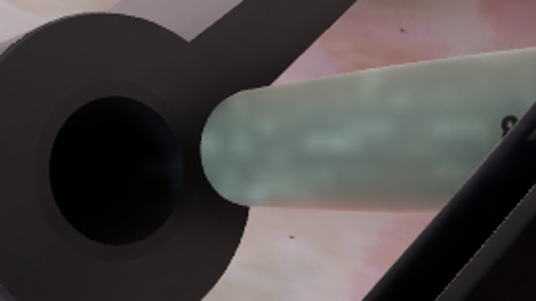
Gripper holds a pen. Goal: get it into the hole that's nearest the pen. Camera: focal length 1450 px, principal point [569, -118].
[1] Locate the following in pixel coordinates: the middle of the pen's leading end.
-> [241, 148]

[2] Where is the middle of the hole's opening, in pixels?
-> [118, 169]

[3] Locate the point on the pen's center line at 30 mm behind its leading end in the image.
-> [475, 133]

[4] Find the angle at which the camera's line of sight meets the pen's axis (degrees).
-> 33°

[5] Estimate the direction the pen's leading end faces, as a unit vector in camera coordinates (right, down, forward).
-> [-0.72, 0.16, 0.68]

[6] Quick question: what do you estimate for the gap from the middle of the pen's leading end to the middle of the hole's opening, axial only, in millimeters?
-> 4.0 mm

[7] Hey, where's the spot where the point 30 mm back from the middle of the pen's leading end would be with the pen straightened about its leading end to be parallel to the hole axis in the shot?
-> [480, 84]

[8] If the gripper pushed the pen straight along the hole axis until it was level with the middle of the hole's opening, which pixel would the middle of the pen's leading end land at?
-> [215, 155]

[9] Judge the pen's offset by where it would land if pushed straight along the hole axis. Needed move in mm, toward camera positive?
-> 9.5 mm

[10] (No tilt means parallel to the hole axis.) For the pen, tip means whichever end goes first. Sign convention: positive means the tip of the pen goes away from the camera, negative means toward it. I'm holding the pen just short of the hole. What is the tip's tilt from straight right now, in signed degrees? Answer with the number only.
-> 3

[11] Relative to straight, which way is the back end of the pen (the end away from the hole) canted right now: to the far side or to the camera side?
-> Camera side

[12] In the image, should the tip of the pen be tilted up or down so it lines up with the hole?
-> down
